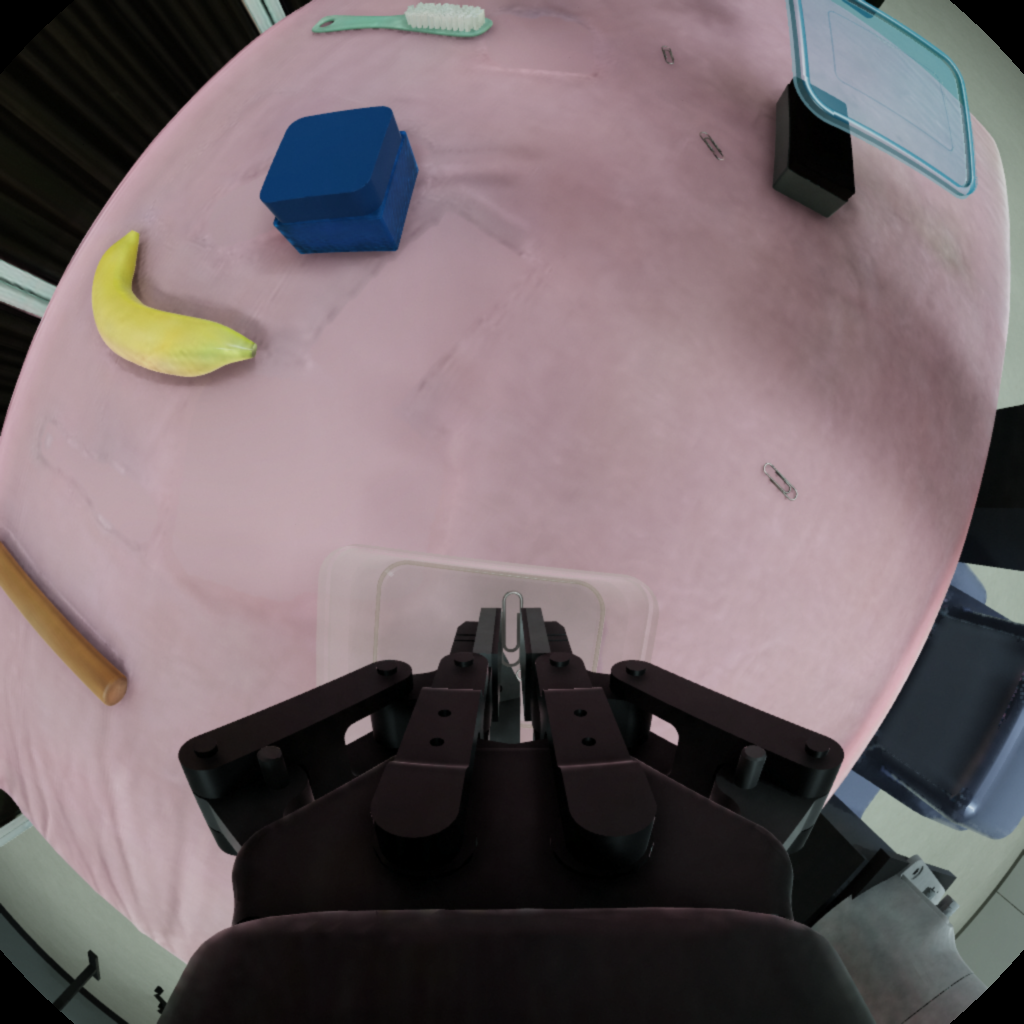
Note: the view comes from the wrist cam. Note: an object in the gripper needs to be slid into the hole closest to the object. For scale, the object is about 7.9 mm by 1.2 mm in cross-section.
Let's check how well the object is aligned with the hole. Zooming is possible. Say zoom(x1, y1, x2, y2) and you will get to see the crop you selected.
zoom(450, 570, 610, 730)
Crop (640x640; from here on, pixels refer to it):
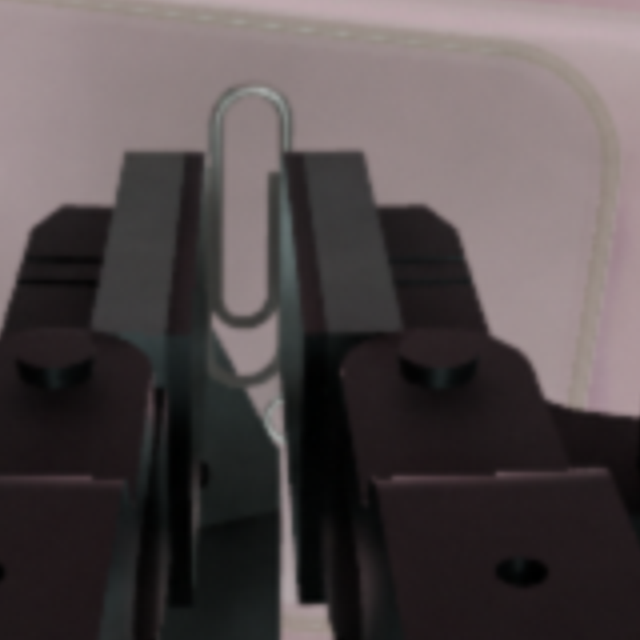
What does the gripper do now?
Tilt the object's rear end 7.3° further from the camera, pivoting on its leading end. Turn it 8.1° clockwise, as seen from its rear end. Move the object 10.0 mm to the left. Then push it straight in.
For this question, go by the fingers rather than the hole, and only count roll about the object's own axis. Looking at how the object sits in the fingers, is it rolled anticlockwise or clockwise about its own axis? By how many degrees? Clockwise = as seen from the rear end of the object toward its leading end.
anticlockwise, 7.3°
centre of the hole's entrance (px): [131, 473]
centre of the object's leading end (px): [244, 387]
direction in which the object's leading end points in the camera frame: [0.00, 0.99, 0.15]
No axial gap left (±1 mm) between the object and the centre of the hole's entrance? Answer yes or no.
no
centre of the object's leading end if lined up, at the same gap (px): [131, 386]
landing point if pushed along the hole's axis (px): [243, 473]
